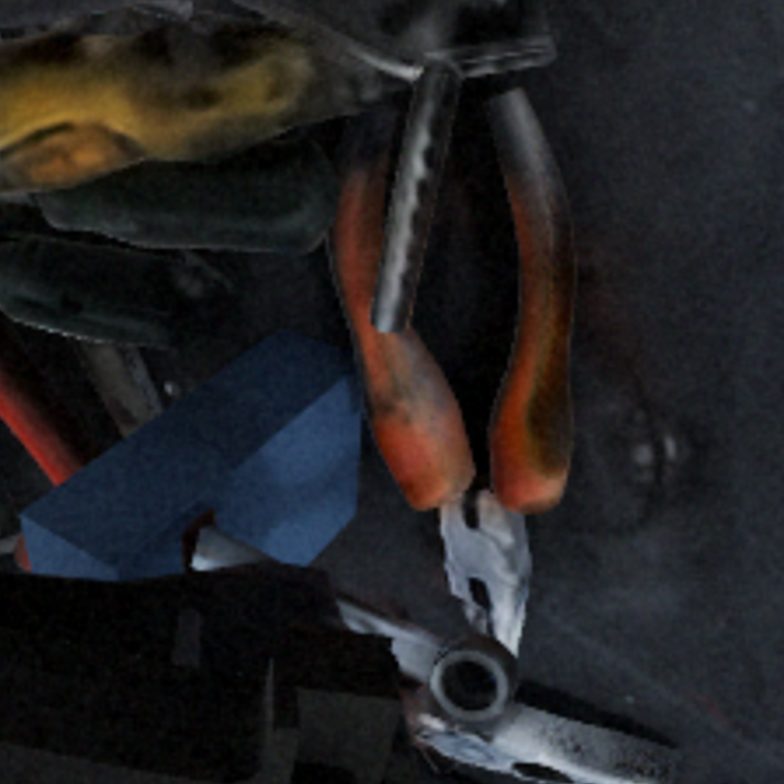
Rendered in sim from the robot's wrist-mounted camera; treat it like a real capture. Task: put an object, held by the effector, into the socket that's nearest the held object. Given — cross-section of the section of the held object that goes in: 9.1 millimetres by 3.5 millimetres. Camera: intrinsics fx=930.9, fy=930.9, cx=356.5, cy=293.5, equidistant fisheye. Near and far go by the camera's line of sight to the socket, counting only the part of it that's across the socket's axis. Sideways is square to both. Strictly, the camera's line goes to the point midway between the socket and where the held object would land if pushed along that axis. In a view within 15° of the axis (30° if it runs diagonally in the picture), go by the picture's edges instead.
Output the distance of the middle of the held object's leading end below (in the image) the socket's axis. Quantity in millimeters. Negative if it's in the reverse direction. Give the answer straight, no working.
-0.9
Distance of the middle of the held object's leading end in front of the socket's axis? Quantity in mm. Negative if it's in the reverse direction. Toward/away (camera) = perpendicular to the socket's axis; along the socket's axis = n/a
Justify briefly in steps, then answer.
Leading end at (200, 545), socket at (200, 550)
Gap along the axis ≈ 2.1 mm
Pushed straight in, it lands at (192, 541)
Its miss has a component of 11.1 px toward the viewer
Scale that way ≈ 2.42 px/mm
Offset = 11.1 / 2.42 = 4.6 mm
Final answer: 4.6
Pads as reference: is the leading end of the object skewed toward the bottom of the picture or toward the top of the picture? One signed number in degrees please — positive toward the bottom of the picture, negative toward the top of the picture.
-5
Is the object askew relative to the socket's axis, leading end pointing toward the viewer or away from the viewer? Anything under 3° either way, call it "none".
toward
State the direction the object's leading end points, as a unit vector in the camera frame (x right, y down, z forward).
[-0.88, -0.33, 0.35]
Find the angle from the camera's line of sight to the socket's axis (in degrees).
62°
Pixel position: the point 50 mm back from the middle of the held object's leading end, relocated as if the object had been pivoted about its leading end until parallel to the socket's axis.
(431, 652)
